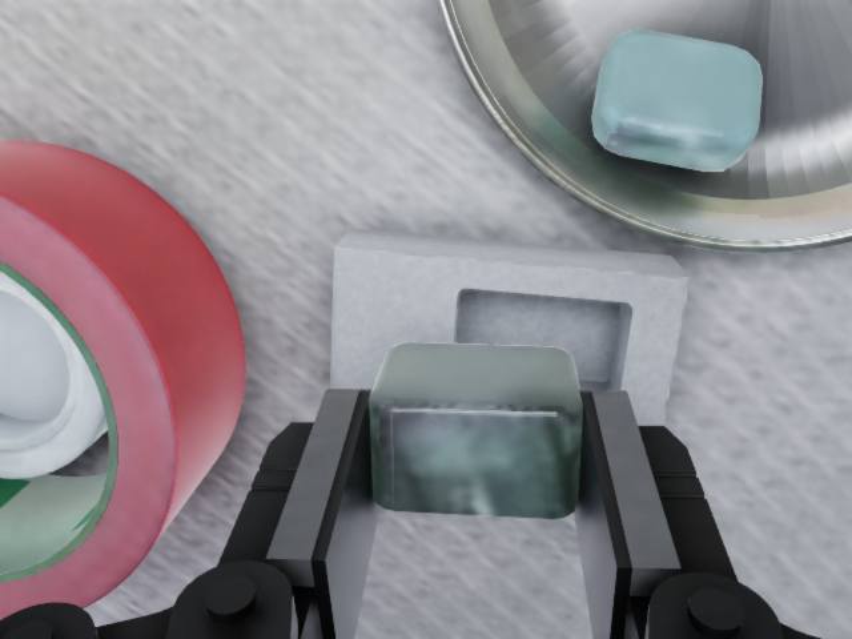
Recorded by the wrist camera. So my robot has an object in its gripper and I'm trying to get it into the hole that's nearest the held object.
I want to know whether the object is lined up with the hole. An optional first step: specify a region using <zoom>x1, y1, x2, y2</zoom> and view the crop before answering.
<zoom>220, 109, 750, 639</zoom>
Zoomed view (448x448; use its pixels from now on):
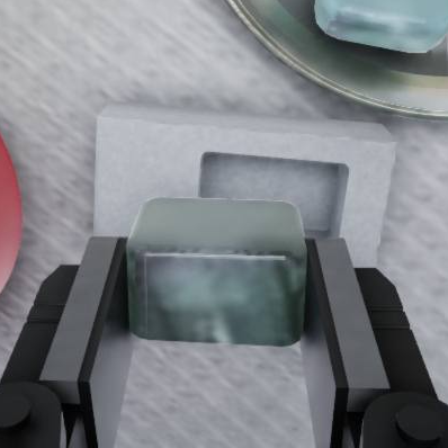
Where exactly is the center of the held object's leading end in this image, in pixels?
(219,238)
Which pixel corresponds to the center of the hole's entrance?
(269,203)
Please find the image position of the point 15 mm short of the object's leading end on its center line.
(216,272)
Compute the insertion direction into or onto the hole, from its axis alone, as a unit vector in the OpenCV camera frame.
[0.10, -0.31, 0.95]
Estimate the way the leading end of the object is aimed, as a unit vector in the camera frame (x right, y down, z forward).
[0.10, -0.32, 0.94]
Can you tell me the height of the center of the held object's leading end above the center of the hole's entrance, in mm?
34
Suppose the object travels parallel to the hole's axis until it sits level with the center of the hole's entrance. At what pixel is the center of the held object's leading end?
(223,185)
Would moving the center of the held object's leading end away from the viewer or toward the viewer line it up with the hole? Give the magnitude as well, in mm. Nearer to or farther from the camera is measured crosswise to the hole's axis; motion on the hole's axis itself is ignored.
5 mm away
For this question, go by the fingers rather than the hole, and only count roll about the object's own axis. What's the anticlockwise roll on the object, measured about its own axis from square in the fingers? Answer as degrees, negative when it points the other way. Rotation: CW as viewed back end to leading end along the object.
-1
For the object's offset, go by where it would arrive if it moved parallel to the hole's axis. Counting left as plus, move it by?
-12 mm
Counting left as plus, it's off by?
12 mm
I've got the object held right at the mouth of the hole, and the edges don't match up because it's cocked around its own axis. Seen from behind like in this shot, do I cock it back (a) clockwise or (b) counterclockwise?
a
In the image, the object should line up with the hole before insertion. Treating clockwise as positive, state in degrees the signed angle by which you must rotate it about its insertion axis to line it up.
+4°
